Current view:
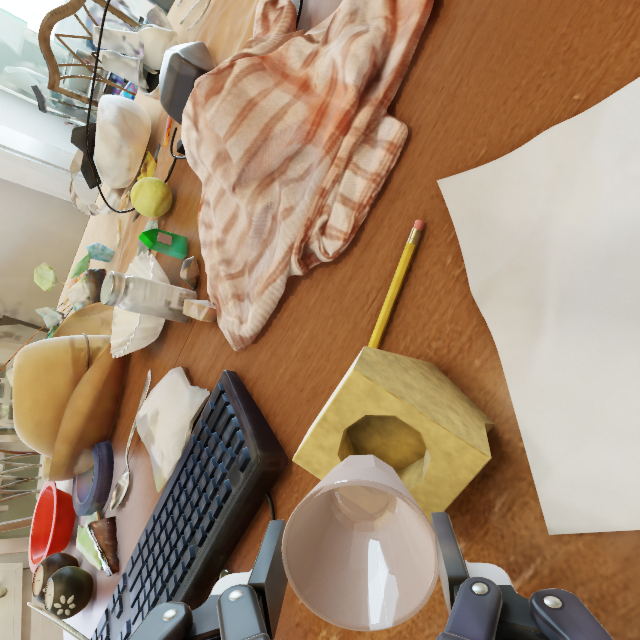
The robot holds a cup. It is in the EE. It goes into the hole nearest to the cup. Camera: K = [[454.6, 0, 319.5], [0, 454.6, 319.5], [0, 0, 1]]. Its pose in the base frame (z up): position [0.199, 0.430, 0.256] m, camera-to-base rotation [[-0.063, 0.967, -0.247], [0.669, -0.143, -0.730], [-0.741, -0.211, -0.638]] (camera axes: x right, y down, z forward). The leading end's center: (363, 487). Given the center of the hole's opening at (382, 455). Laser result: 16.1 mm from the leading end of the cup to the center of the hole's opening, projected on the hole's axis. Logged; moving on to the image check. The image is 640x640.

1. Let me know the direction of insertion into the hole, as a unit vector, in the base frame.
[-0.49, -0.49, -0.72]
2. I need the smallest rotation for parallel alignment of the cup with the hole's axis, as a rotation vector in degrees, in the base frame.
[6, 6, -8]
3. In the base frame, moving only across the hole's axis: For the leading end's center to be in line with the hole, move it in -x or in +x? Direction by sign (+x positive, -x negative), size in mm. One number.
-7.6
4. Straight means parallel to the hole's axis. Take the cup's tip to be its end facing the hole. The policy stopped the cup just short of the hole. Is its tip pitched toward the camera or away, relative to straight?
Its tip is pitched away from the camera.
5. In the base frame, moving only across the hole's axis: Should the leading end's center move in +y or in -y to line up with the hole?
+y
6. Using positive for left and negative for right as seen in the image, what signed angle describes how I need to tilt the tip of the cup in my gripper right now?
-5°
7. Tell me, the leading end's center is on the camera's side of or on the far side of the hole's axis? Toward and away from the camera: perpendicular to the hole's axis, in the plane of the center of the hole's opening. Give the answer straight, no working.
far side
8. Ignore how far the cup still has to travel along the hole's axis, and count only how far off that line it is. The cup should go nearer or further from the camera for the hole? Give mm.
Nearer, 10.3 mm.
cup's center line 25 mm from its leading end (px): (362, 513)
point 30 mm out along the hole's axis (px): (375, 490)
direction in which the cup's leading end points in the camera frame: [0.12, -0.08, 0.99]
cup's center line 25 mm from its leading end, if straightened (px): (355, 521)
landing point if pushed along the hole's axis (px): (368, 469)
